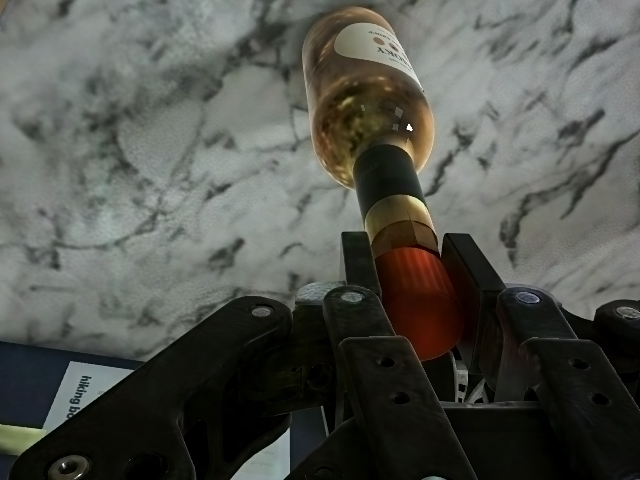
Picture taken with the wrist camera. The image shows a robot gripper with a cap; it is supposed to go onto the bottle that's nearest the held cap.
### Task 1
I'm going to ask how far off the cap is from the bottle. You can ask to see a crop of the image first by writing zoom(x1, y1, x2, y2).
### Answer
zoom(290, 180, 510, 400)
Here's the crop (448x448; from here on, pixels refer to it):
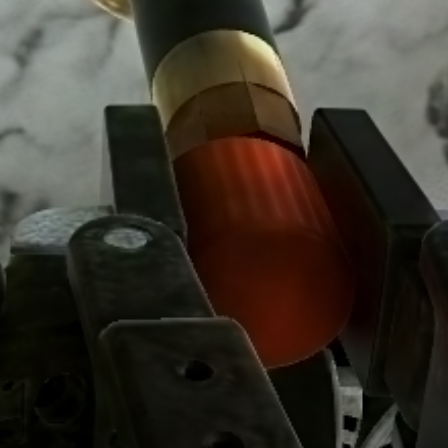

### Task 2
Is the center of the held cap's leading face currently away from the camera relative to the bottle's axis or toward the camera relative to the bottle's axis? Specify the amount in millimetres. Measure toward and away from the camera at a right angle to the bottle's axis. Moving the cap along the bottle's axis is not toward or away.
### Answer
4.6 mm toward

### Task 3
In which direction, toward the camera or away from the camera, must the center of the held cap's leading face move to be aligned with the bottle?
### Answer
Away

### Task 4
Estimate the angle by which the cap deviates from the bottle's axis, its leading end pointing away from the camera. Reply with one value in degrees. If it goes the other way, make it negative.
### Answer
4.5

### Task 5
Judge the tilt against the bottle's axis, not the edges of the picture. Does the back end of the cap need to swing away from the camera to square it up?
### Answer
Yes

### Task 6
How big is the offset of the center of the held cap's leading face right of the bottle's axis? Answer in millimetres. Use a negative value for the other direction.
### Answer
-2.5

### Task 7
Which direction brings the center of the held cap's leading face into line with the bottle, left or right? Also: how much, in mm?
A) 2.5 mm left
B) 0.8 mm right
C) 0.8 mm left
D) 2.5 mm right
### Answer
D
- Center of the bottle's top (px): (246, 184)
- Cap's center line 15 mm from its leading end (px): (253, 280)
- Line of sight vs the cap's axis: 37.0°
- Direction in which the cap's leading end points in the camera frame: [-0.04, -0.53, 0.85]
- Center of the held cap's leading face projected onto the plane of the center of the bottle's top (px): (222, 164)
